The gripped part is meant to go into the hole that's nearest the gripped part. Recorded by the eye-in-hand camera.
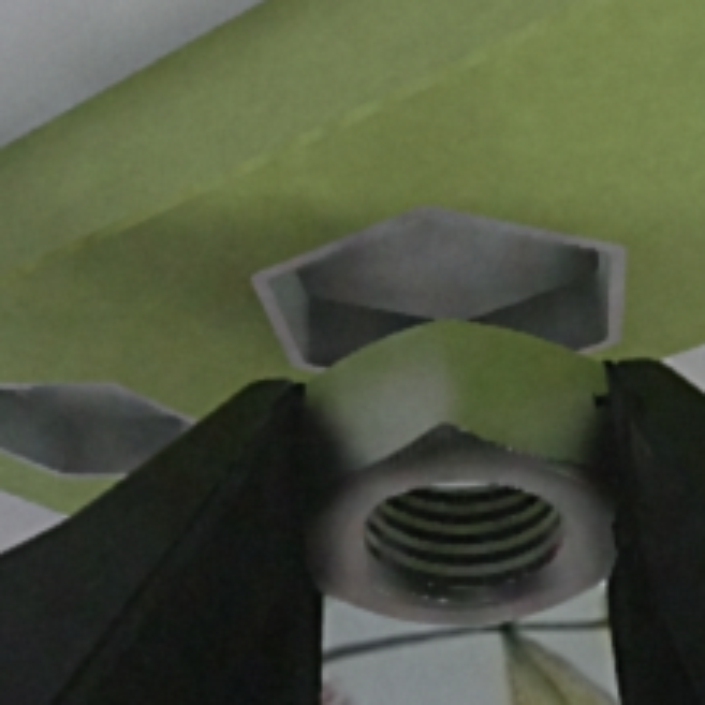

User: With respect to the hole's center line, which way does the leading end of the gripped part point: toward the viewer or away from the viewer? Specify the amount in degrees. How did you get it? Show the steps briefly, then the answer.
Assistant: If it were straight, the gripped part would be seen about 68° from end-on
It's seen about 51° from end-on
Its back end leans 68 - 51 = 17° toward the viewer, so its leading end points away from the viewer
Final answer: away, 17°
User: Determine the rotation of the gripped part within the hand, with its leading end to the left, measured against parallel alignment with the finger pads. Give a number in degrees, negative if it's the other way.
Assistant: 0
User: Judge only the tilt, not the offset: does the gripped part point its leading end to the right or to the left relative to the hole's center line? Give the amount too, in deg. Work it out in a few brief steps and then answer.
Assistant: Leading end at (457, 423)
10 mm back along its center line: (462, 528)
If it were straight, that would be at (465, 544)
The difference has a component of 2.2 px to the left
At about 13.74 px/mm, that's 2.2 / 13.74 = 0.2 mm
Its back end leans asin(0.2 / 10) = 1° that way, so its leading end points to the right
Final answer: right, 1°
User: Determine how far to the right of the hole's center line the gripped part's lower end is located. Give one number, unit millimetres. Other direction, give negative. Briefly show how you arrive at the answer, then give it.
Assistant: Leading end at (457, 423), hole at (447, 313)
Gap along the axis ≈ 11.4 mm
Pushed straight in, it lands at (450, 296)
Its miss has a component of 4.2 px to the right
Scale that way ≈ 12.0 px/mm
Offset = 4.2 / 12.0 = 0.4 mm
Final answer: 0.4
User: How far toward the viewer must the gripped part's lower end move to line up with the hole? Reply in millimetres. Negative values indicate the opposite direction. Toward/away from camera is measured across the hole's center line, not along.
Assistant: -3.0
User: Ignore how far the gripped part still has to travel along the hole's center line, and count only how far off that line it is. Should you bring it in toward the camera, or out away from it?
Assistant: Out away from it
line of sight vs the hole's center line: 62°
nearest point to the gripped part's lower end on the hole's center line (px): (454, 438)
